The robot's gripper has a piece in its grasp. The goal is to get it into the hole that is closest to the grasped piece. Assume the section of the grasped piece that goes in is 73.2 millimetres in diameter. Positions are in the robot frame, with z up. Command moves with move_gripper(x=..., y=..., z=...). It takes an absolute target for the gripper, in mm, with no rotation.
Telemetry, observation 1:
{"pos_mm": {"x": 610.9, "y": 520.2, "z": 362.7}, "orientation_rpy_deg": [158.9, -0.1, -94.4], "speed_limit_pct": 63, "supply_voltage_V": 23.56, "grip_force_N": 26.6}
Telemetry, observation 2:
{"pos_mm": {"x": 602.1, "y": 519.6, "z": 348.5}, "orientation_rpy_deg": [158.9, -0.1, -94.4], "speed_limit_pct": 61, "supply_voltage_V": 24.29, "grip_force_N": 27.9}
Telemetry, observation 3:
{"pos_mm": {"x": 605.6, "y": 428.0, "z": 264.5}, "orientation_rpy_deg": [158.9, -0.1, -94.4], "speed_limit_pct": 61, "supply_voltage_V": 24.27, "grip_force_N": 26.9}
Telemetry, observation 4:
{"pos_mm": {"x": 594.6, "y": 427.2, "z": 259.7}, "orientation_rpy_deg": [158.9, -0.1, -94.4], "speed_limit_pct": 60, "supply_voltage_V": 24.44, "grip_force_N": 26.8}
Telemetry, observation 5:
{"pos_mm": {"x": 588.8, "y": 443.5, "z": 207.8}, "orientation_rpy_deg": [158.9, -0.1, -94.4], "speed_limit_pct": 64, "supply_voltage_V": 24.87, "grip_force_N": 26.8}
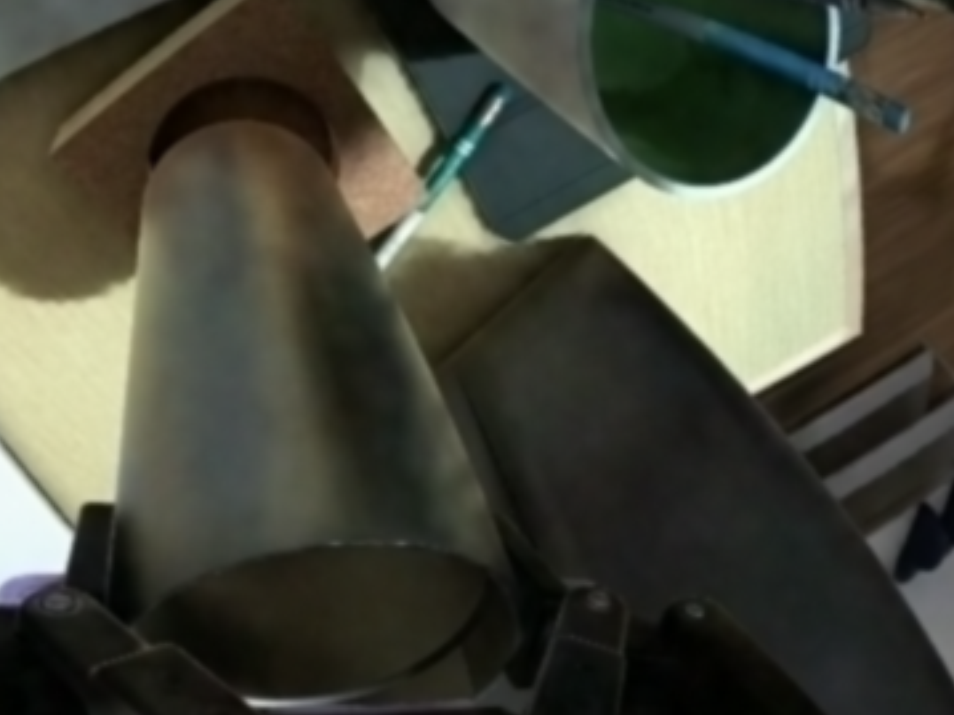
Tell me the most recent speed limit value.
64%
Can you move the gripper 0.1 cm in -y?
move_gripper(x=588.8, y=442.5, z=207.8)
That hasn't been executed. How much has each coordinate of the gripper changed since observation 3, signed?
{"x": -16.8, "y": 15.5, "z": -56.7}
